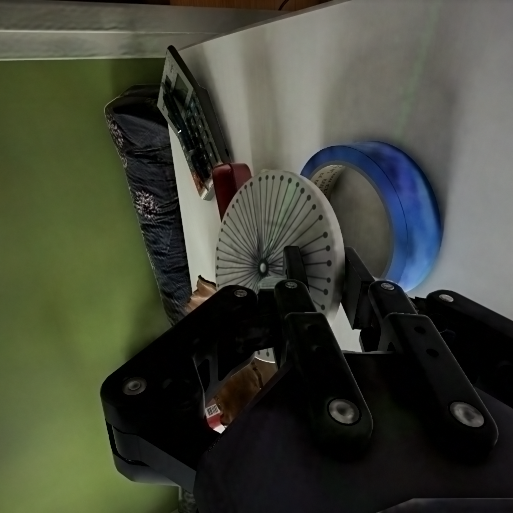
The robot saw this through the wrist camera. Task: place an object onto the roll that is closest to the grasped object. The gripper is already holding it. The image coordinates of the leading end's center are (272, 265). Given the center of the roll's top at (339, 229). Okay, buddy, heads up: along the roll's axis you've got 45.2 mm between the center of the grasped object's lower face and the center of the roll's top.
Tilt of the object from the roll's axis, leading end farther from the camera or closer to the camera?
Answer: Farther
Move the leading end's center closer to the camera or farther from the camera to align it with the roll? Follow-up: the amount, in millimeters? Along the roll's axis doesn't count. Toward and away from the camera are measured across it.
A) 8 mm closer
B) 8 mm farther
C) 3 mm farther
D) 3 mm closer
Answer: A
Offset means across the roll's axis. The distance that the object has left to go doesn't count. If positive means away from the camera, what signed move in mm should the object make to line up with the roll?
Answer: -8 mm
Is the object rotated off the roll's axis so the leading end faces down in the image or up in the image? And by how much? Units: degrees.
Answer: 14 deg down
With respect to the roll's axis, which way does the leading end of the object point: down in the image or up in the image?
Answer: Down
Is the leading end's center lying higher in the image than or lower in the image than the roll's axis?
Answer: Lower
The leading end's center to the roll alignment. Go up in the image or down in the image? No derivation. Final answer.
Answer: Up
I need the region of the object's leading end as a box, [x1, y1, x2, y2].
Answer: [224, 172, 347, 360]
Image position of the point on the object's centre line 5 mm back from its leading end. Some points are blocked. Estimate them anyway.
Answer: (265, 265)
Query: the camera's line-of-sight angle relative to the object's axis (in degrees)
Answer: 51
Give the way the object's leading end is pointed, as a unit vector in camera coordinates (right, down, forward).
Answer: [0.80, 0.02, 0.60]
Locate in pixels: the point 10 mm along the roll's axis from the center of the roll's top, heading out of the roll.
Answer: (325, 233)
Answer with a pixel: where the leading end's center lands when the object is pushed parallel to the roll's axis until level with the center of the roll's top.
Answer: (335, 246)
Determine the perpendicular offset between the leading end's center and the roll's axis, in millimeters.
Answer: 12
